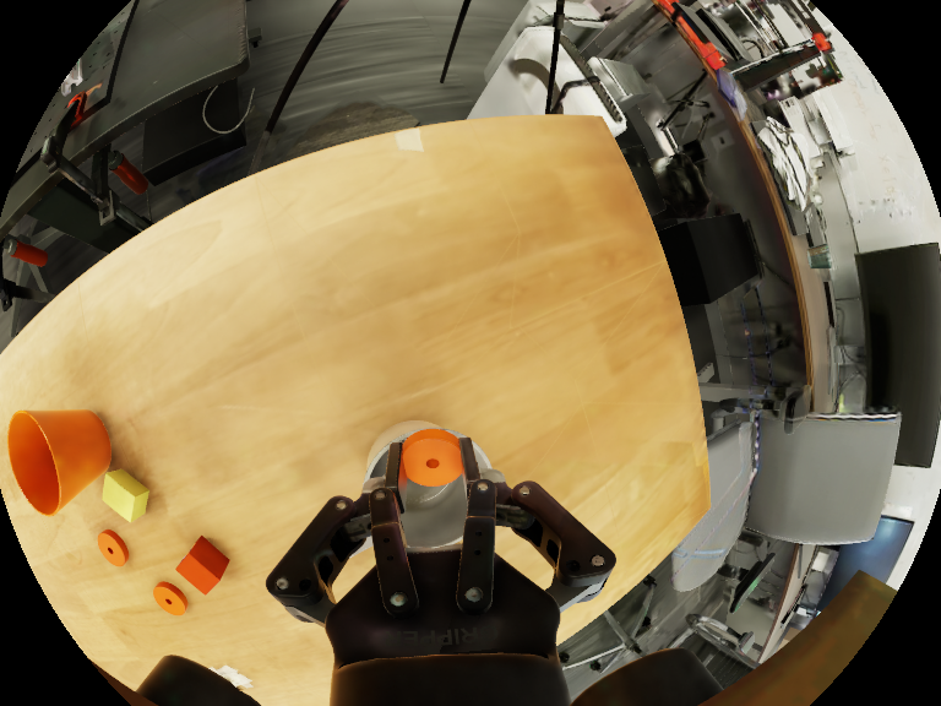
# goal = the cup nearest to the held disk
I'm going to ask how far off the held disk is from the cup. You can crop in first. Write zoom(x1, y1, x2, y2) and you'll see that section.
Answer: zoom(310, 220, 680, 590)
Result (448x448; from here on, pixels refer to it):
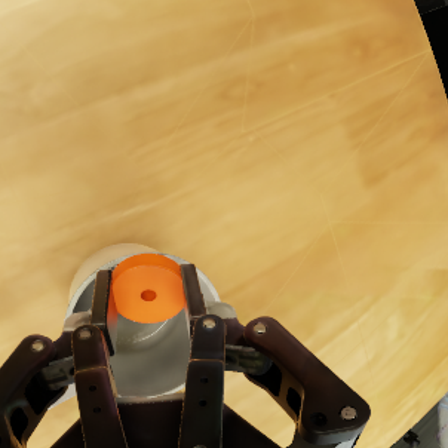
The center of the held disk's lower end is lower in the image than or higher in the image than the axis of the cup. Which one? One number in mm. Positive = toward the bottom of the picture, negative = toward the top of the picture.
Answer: -30.1
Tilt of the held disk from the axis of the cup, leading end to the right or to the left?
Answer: Right
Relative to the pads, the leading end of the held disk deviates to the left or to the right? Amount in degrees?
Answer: 0°
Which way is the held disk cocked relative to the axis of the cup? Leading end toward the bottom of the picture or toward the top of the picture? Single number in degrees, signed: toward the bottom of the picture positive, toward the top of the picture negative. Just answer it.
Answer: -23
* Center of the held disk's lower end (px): (148, 283)
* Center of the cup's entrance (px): (147, 332)
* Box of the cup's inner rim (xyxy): [69, 258, 219, 397]
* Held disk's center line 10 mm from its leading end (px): (148, 296)
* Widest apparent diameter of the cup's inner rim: 152 px
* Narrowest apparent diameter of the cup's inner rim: 136 px
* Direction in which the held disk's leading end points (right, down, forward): [-0.11, -0.39, 0.92]
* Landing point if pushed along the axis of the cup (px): (144, 278)
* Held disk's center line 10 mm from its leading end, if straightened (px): (153, 288)
